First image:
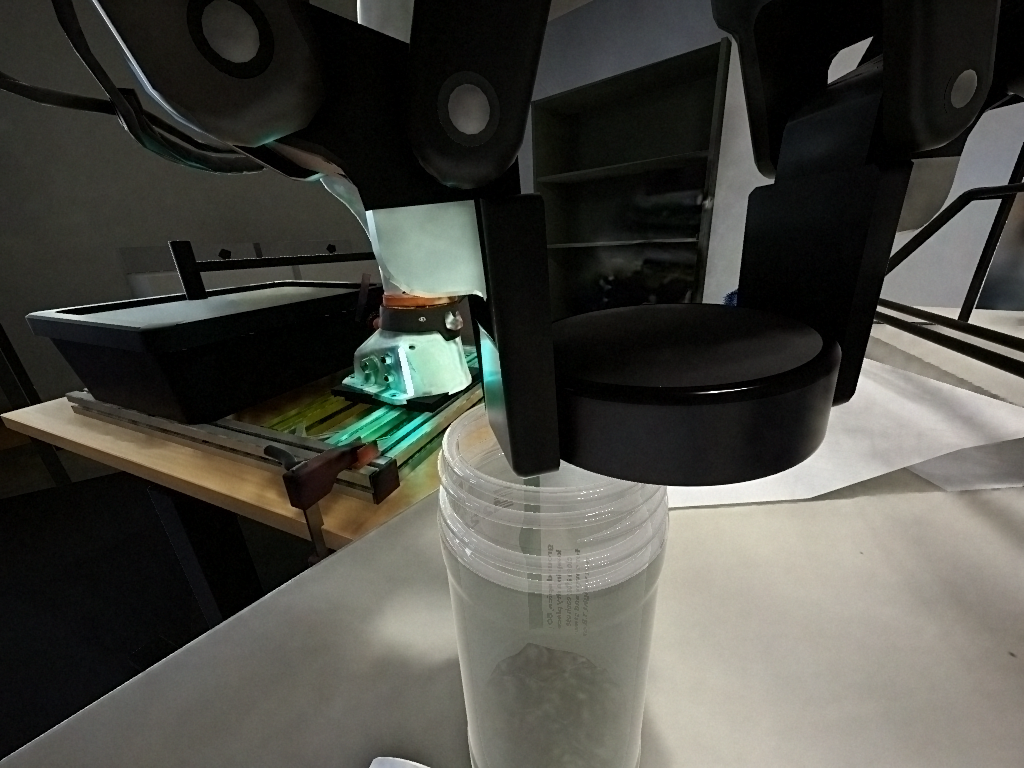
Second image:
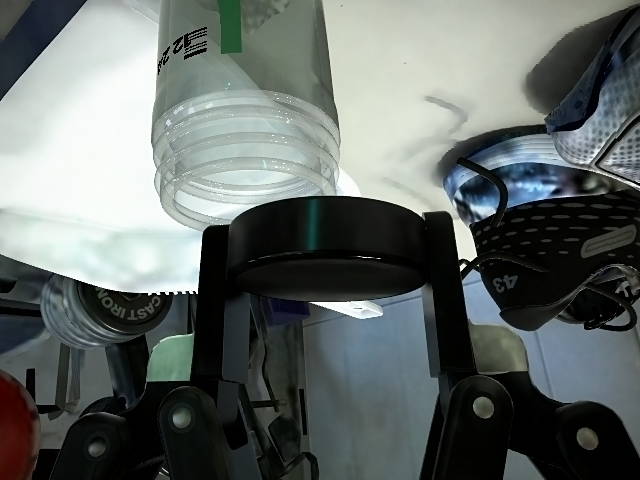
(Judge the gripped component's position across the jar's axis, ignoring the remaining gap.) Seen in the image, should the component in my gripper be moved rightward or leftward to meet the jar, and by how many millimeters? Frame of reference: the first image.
Leftward, 19.6 mm

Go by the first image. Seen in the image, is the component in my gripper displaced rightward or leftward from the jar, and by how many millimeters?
Rightward, 19.6 mm

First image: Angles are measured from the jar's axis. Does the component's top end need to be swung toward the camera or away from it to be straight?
The top end needs to be swung away from the camera.

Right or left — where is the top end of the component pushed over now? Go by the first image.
It is pushed over to the left.

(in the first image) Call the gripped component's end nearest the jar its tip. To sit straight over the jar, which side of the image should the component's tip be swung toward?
Left

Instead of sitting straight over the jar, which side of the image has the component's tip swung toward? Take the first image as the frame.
Right
